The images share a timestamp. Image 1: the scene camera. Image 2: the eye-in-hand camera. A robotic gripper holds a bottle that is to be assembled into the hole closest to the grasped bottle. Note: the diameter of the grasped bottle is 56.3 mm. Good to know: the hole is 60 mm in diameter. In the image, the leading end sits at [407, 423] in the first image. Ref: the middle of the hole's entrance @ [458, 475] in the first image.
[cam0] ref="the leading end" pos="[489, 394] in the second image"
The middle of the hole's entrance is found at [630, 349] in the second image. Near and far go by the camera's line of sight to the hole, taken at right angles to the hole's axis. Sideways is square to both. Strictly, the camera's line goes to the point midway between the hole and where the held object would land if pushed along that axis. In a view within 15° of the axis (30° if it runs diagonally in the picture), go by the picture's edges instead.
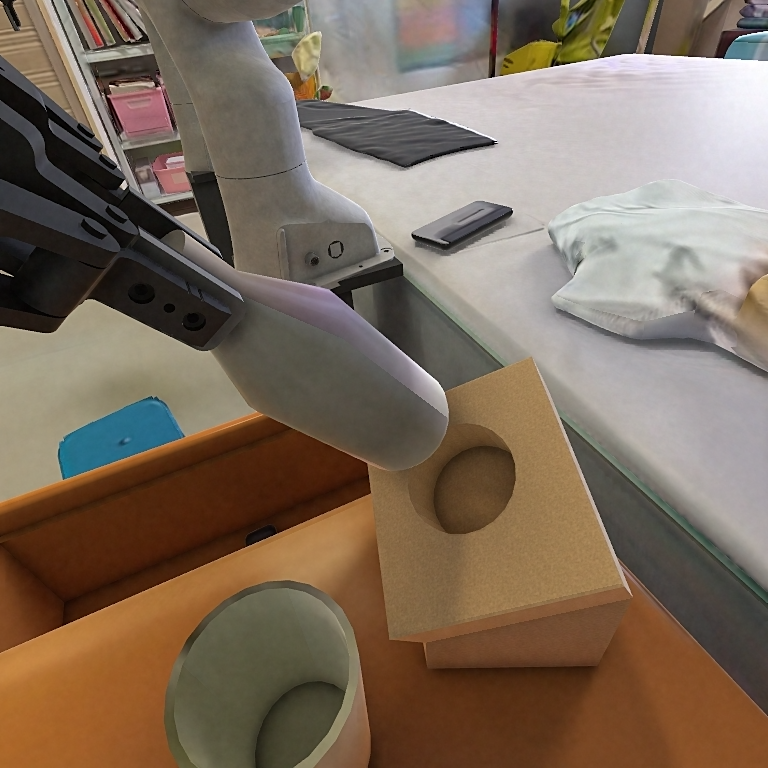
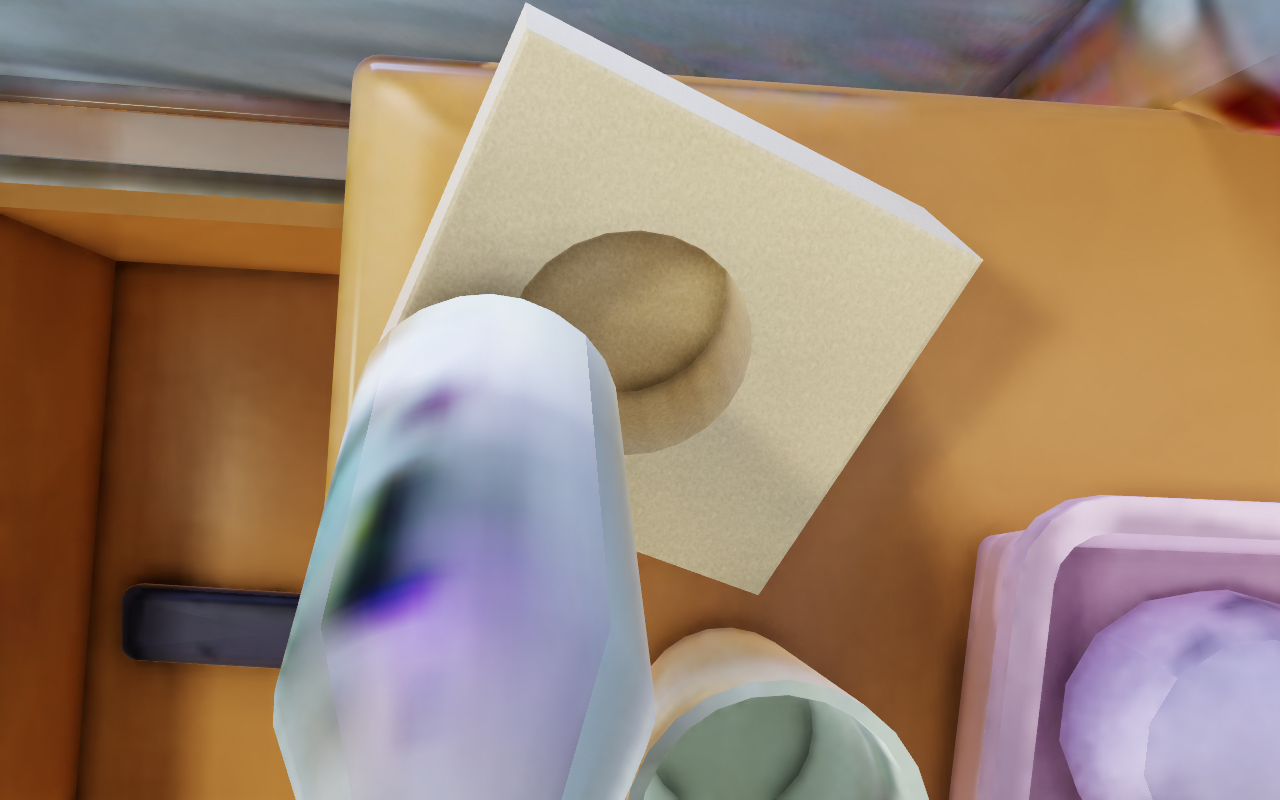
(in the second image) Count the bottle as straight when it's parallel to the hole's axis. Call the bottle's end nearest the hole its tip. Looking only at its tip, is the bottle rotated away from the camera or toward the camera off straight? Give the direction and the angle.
Toward the camera, 5°
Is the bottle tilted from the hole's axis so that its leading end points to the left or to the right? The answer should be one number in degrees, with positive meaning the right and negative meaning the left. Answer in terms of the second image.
1
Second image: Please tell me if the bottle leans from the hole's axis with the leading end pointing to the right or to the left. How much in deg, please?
1° right
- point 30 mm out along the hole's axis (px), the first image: [436, 457]
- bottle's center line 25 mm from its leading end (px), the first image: [381, 407]
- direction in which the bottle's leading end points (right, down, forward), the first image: [0.55, 0.39, 0.74]
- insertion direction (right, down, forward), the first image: [0.48, 0.45, 0.75]
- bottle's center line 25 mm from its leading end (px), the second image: [485, 459]
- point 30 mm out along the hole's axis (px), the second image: [643, 406]
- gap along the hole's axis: 20 mm
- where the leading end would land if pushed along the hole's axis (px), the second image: [492, 356]
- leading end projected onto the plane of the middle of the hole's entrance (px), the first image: [422, 436]
